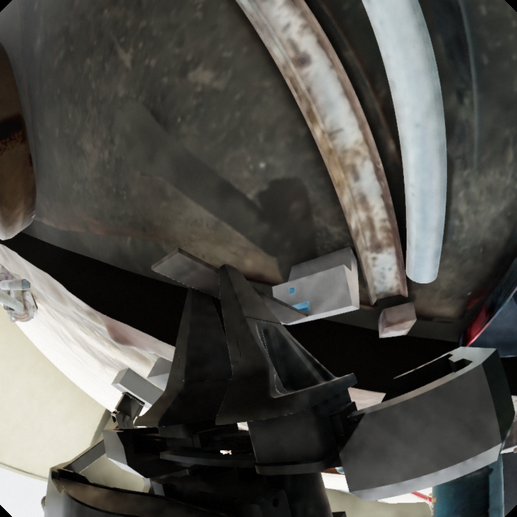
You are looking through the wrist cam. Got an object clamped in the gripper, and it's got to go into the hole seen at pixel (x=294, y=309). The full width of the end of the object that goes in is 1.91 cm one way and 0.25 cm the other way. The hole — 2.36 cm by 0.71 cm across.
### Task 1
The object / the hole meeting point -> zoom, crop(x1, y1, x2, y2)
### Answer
crop(250, 270, 350, 370)
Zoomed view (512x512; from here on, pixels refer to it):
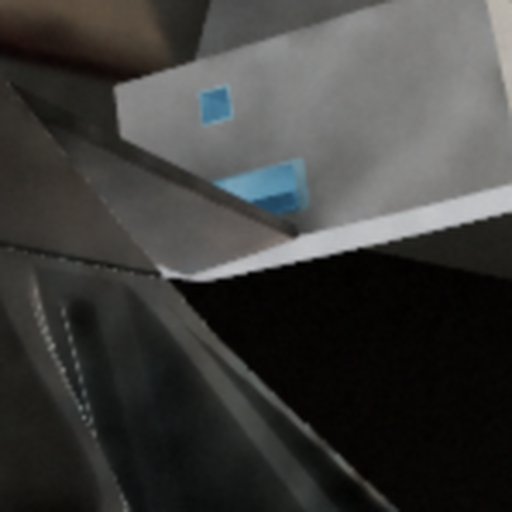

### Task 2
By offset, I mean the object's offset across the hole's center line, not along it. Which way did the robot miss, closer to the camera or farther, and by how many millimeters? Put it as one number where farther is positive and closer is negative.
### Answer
-5.9 mm

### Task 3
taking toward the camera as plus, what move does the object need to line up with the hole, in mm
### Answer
-5.9 mm

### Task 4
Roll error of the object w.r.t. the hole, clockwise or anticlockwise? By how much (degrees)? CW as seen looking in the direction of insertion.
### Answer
Anticlockwise, 8°

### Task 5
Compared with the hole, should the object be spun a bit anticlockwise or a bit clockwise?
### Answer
clockwise

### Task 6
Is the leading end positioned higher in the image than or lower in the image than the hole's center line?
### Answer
Lower

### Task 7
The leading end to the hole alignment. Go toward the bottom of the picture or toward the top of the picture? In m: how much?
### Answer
Up, 0.0073 m

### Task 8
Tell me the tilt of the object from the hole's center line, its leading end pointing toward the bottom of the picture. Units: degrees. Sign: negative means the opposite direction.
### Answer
7

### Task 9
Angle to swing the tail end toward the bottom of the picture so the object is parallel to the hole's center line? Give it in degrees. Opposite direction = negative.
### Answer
7

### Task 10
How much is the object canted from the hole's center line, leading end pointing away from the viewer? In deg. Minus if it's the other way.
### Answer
-4
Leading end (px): (243, 253)
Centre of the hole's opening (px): (228, 202)
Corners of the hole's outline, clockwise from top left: (161, 196), (293, 163), (299, 208), (166, 238)
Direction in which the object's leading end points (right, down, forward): [0.60, 0.40, 0.69]
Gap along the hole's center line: 0.0028 m
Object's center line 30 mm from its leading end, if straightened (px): (139, 236)
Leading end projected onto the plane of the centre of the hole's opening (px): (252, 254)
